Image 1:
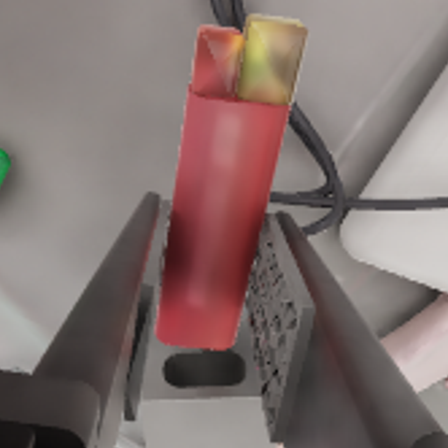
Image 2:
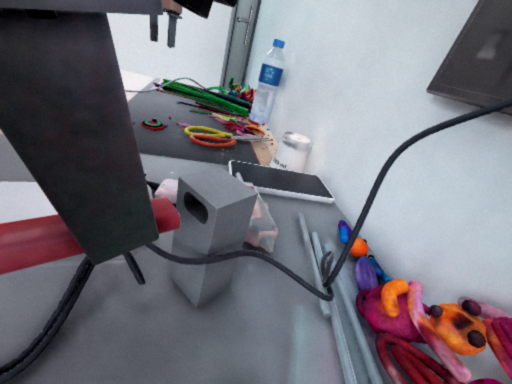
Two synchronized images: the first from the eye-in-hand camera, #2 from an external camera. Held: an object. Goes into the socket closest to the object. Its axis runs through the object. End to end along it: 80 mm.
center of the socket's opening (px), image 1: (204, 368)
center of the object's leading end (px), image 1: (194, 336)
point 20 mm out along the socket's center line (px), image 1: (203, 314)
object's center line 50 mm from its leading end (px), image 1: (226, 162)
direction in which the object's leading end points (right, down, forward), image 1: [-0.13, 0.85, 0.51]
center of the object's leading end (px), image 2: (172, 212)
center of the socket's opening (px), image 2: (195, 207)
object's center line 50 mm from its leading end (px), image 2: (49, 237)
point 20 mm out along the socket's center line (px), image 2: (164, 218)
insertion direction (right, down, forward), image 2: [0.65, -0.24, 0.72]
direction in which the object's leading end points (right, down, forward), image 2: [0.76, -0.15, 0.64]
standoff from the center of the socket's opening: 16.8 mm
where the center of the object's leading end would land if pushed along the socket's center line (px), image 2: (199, 203)
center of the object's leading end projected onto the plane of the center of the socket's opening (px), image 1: (195, 381)

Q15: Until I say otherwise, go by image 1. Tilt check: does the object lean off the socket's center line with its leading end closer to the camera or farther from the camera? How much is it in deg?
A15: 0°

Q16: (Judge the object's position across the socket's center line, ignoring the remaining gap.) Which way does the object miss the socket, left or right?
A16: left

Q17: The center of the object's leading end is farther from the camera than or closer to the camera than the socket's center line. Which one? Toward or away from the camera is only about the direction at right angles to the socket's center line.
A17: closer

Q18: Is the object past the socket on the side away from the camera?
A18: No

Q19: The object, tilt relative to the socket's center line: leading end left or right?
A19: left
